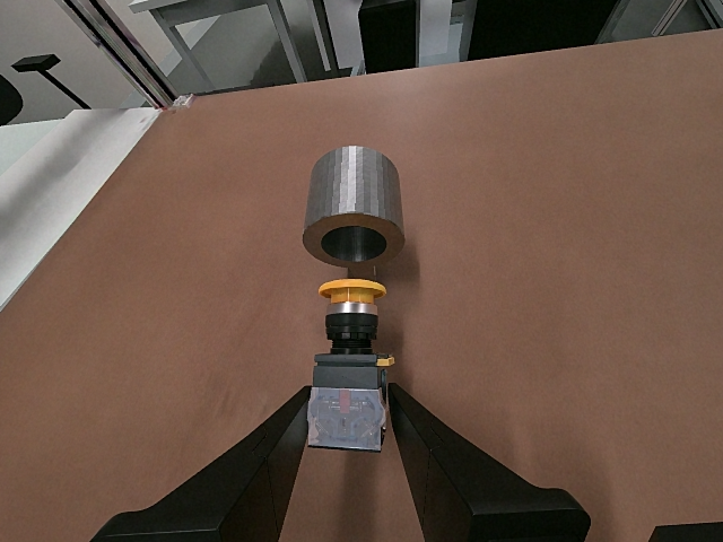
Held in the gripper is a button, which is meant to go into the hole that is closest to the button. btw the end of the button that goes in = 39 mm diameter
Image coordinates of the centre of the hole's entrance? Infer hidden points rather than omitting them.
(353, 245)
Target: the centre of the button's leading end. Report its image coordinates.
(352, 284)
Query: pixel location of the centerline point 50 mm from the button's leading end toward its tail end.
(351, 376)
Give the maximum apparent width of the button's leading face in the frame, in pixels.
56 px
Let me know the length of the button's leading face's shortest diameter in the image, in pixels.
14 px
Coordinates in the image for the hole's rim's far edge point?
(353, 261)
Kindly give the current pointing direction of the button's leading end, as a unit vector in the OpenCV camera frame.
[0.00, -0.95, 0.31]
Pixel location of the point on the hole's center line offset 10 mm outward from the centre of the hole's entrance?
(353, 259)
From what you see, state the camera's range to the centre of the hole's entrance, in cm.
15.2 cm
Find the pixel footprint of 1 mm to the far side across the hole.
0.8
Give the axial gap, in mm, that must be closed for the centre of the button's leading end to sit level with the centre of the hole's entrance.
26.8 mm
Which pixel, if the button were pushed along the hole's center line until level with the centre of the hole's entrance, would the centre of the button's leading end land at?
(353, 246)
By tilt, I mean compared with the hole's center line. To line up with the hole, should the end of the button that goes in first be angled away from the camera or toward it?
away
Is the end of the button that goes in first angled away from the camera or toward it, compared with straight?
toward
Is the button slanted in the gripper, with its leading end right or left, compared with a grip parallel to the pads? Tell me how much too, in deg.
right, 2 deg
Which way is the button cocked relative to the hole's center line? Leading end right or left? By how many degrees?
0 deg
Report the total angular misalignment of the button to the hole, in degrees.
8 deg
